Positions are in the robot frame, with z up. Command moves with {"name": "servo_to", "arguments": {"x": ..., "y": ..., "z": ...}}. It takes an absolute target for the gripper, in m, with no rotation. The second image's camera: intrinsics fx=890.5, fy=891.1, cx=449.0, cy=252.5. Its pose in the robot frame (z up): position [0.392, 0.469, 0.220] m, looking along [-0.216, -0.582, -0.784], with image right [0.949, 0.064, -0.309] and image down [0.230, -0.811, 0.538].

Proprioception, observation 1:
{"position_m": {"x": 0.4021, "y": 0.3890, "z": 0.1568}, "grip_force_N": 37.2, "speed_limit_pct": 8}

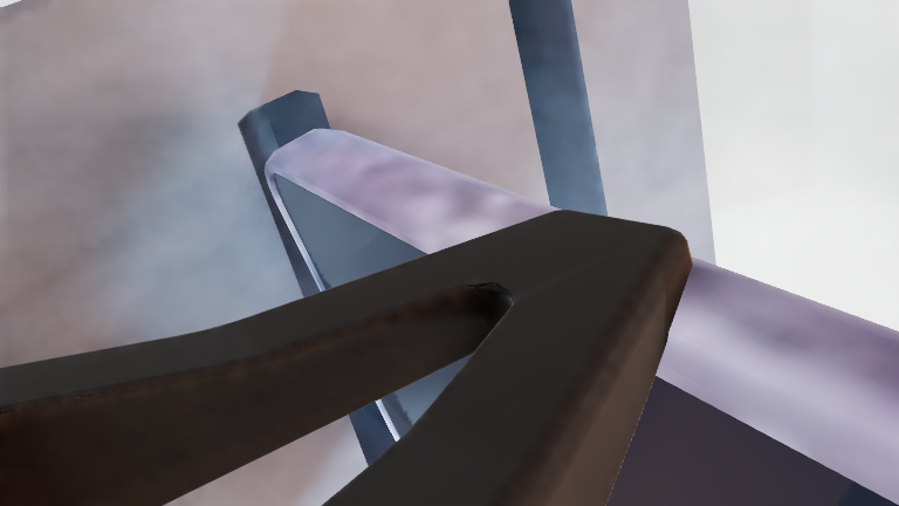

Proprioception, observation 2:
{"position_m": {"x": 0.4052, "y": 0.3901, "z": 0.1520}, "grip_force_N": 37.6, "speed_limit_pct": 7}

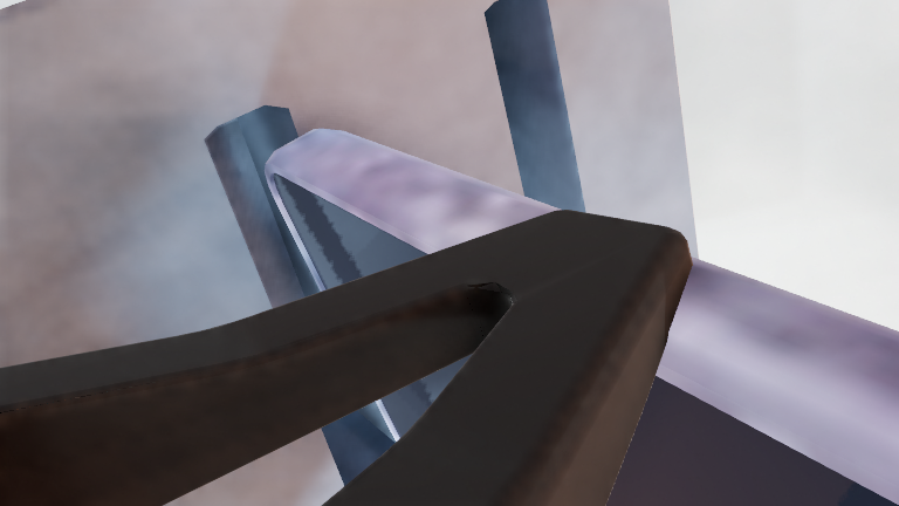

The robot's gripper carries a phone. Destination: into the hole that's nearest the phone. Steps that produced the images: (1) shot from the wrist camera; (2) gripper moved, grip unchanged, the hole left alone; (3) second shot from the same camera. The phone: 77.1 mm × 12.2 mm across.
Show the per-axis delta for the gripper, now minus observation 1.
{"x": 0.0031, "y": 0.0011, "z": -0.0048}
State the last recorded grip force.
37.6 N
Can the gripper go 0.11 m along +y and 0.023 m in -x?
{"name": "servo_to", "arguments": {"x": 0.3822, "y": 0.5001, "z": 0.1520}}
